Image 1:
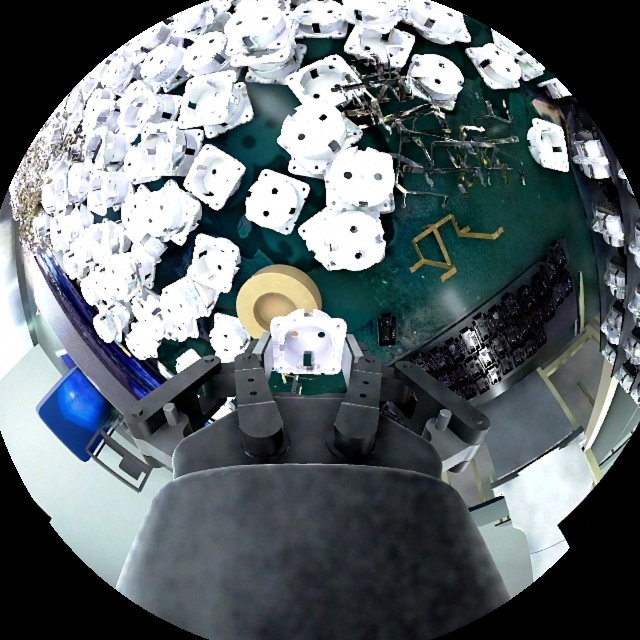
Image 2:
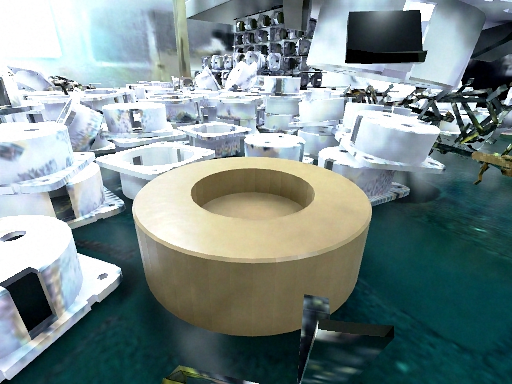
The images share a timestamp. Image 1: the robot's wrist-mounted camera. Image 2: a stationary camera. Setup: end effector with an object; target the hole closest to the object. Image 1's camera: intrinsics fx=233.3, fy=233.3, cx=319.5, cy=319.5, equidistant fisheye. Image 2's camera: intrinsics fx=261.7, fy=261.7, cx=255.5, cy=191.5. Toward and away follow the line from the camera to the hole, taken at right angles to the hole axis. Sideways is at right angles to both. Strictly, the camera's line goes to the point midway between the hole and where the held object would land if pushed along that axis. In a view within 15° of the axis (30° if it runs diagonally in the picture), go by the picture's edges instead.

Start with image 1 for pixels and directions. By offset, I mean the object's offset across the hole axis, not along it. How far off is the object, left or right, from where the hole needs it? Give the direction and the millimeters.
29.9 mm right
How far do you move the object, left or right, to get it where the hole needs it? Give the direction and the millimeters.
29.9 mm left
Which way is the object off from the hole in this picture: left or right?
right
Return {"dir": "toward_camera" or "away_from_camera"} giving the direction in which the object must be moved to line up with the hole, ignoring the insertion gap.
{"dir": "away_from_camera"}
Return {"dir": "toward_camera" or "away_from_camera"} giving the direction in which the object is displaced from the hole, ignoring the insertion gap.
{"dir": "toward_camera"}
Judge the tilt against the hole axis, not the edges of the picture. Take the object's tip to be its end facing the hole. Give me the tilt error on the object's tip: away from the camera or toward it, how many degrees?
Away from the camera, 4°
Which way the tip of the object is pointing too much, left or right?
It points too much to the left.
